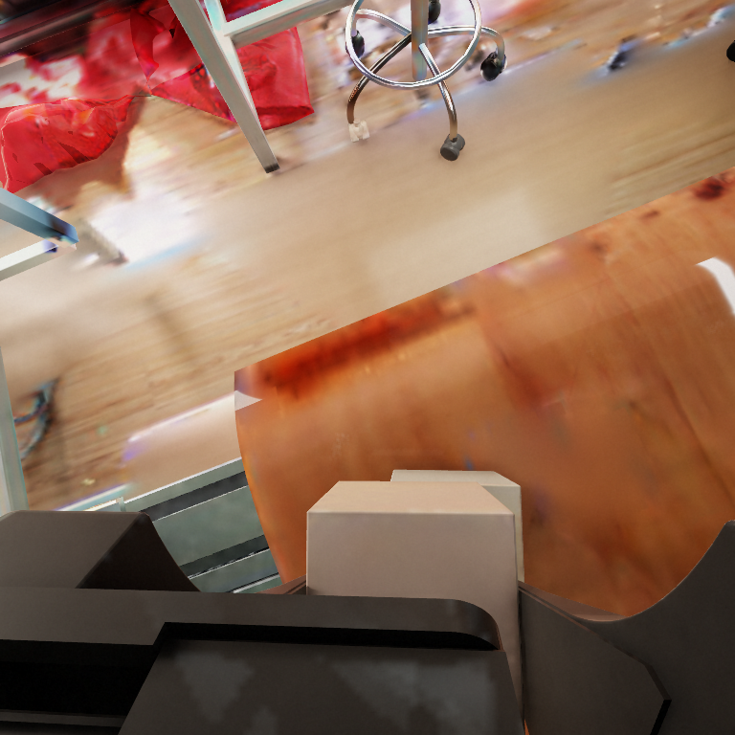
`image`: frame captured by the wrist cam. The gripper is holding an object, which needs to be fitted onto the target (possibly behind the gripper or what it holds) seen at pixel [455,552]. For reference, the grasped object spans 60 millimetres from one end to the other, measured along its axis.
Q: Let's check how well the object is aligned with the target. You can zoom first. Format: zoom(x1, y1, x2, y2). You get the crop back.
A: zoom(130, 285, 580, 735)
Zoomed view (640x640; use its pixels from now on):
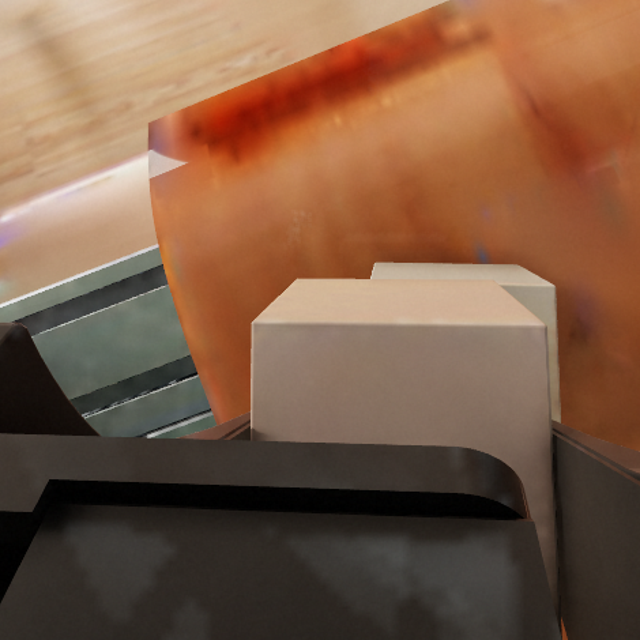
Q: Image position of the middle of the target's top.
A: (463, 379)
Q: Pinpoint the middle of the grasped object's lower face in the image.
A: (395, 381)
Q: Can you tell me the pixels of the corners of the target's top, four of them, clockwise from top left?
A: (368, 280), (557, 284), (565, 486), (368, 476)
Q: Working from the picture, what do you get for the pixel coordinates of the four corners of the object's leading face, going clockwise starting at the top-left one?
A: (296, 278), (494, 279), (502, 492), (295, 485)
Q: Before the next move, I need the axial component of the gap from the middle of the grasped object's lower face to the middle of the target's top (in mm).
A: 15.4 mm
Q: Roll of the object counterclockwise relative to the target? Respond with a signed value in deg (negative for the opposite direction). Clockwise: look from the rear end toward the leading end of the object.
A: +1
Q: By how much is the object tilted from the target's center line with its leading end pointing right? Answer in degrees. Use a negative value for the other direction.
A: 0
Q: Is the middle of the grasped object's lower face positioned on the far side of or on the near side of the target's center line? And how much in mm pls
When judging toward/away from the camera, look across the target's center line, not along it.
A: near side, 7.1 mm
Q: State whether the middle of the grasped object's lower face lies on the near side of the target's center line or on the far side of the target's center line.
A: near side
